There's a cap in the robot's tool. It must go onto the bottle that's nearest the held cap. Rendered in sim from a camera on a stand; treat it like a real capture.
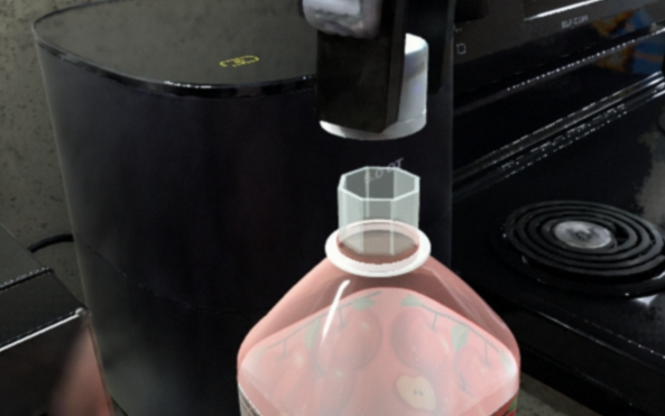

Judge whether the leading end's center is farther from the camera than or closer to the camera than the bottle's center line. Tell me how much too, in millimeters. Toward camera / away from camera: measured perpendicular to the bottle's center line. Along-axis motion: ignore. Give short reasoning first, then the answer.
Leading end at (372, 121), bottle at (379, 182)
Gap along the axis ≈ 17.3 mm
Pushed straight on, it lands at (372, 175)
Its miss has a component of 6.8 px farther from the camera
Scale that way ≈ 1.4 px/mm
Offset = 6.8 / 1.4 = 4.9 mm
So: farther, 4.9 mm
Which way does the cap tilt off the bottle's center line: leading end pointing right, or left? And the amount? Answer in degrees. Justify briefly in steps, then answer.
Leading end at (372, 121)
10 mm back along its center line: (373, 88)
If it were straight, that would be at (372, 87)
The difference has a component of 0.4 px right
At about 3.54 px/mm, that's 0.4 / 3.54 = 0.1 mm
Its top leans asin(0.1 / 10) = 1° that way, so its leading end points left
So: left, 1°
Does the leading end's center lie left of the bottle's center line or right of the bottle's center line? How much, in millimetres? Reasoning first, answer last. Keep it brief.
Leading end at (372, 121), bottle at (379, 182)
Gap along the axis ≈ 17.3 mm
Pushed straight on, it lands at (372, 175)
Its miss has a component of 6.8 px left
Scale that way ≈ 3.36 px/mm
Offset = 6.8 / 3.36 = 2.0 mm
So: left, 2.0 mm
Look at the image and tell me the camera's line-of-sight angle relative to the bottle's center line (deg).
65°
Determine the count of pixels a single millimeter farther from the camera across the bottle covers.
1.4
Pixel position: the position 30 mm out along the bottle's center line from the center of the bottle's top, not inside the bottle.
(380, 83)
